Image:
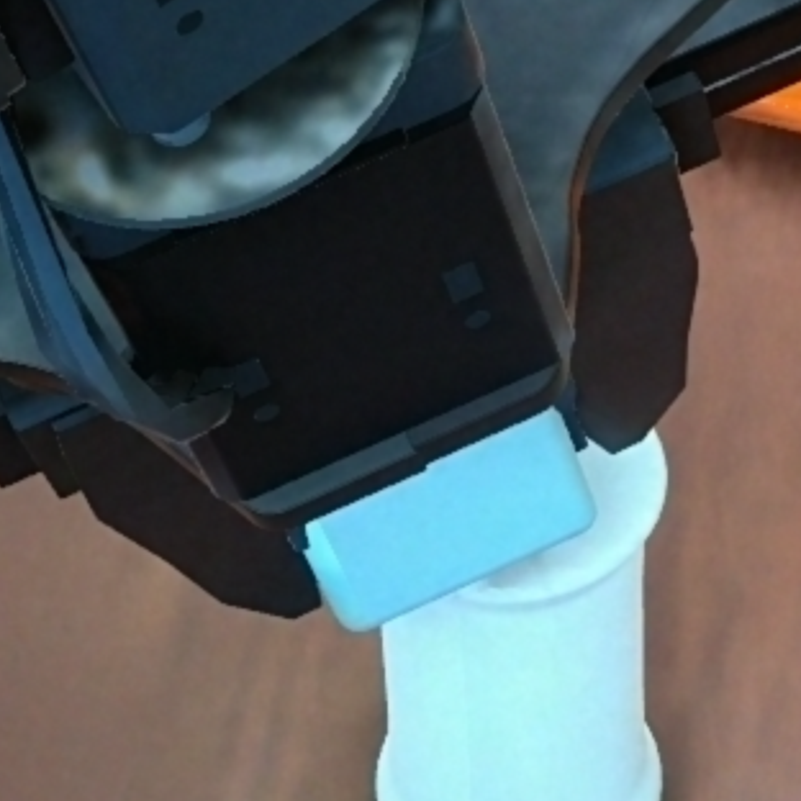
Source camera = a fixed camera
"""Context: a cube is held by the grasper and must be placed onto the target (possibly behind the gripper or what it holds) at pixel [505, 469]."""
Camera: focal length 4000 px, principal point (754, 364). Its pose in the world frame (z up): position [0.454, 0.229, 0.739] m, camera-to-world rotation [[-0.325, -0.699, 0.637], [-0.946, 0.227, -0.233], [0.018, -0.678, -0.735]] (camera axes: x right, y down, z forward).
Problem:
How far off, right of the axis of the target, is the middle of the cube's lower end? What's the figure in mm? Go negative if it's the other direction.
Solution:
-6.4
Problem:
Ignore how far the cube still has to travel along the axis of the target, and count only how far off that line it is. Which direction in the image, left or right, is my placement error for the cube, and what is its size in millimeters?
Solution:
Left, 6.4 mm
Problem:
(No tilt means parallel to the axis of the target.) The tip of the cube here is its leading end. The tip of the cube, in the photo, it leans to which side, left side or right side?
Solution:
right
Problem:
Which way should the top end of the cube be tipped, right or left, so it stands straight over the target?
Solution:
It should be tipped right.
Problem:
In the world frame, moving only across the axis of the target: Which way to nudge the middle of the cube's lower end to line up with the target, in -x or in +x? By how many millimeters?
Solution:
3.5 mm +x
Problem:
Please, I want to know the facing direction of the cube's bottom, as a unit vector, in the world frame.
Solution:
[-0.01, -0.23, -0.97]
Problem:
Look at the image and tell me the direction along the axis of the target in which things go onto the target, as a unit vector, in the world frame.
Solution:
[0.00, 0.00, -1.00]
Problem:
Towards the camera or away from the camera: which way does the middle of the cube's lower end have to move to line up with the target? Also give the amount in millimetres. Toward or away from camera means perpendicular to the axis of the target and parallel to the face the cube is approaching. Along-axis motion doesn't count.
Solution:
5.2 mm away
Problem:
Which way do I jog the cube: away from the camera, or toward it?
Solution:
away
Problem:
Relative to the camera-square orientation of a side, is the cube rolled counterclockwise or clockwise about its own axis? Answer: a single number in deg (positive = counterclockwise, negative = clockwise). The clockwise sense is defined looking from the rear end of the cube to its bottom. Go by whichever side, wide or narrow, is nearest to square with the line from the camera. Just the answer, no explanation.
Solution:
0
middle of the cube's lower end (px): (437, 492)
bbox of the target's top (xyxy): [344, 351, 667, 591]
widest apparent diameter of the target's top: 322 px
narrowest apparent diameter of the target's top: 240 px
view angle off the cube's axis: 41°
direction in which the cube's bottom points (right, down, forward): [0.21, 0.62, 0.76]
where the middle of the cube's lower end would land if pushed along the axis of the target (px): (438, 515)
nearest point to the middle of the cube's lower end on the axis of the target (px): (504, 446)
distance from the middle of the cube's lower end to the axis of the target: 8.2 mm
